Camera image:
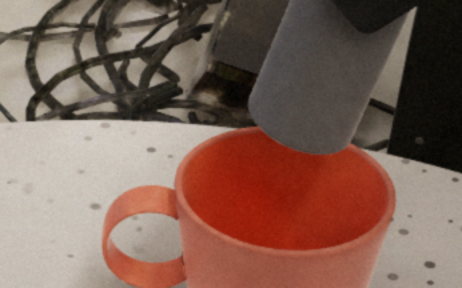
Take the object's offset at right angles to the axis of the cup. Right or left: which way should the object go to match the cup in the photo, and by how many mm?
Left, 1.4 mm

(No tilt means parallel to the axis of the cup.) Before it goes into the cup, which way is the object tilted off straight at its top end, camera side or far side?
Far side

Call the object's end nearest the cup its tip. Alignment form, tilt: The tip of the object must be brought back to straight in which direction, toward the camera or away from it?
The tip must be brought back 2.4° away from the camera.

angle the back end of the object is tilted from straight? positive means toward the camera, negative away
-2.4°

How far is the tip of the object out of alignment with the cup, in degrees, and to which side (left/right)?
15.3 degrees, left

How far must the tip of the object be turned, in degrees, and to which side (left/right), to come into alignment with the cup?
15.3 degrees, right

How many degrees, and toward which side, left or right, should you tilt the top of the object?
15.3 degrees, left

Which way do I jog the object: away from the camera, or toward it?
away

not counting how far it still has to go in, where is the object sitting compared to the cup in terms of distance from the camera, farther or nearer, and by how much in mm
nearer, 1.8 mm
